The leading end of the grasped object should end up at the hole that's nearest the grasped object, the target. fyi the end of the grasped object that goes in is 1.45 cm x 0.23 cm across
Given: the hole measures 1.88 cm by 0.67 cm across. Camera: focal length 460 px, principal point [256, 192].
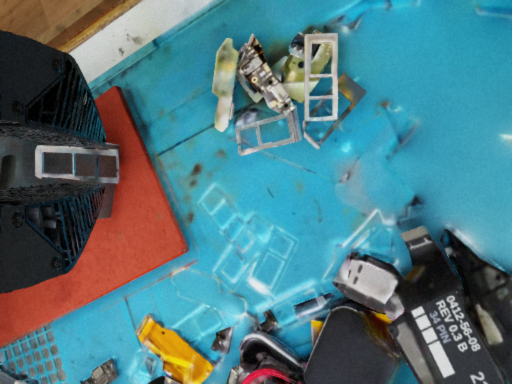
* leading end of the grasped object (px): [35, 161]
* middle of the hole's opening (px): [7, 176]
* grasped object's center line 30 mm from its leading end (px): [104, 165]
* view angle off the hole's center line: 38 degrees
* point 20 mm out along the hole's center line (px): [41, 185]
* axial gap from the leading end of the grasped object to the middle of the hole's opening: 0.0056 m
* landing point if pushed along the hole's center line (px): [26, 158]
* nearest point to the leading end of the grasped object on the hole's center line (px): [16, 179]
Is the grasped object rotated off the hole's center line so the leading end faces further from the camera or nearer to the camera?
nearer
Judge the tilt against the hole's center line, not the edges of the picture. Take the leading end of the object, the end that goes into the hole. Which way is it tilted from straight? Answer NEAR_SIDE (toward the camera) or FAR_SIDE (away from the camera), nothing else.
NEAR_SIDE
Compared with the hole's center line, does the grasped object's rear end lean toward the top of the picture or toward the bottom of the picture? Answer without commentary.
up
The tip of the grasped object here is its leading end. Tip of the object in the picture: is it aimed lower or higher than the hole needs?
lower
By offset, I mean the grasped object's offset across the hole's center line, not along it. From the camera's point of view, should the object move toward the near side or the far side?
Toward the near side.
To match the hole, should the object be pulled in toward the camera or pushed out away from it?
Pulled in
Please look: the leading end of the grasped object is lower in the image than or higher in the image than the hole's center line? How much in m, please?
higher, 0.0093 m
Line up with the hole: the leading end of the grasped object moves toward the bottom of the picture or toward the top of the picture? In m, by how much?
down, 0.0093 m
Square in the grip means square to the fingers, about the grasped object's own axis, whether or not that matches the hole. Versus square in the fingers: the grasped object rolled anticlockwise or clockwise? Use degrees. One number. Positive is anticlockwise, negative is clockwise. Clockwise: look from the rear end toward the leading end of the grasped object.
4
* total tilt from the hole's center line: 21 degrees
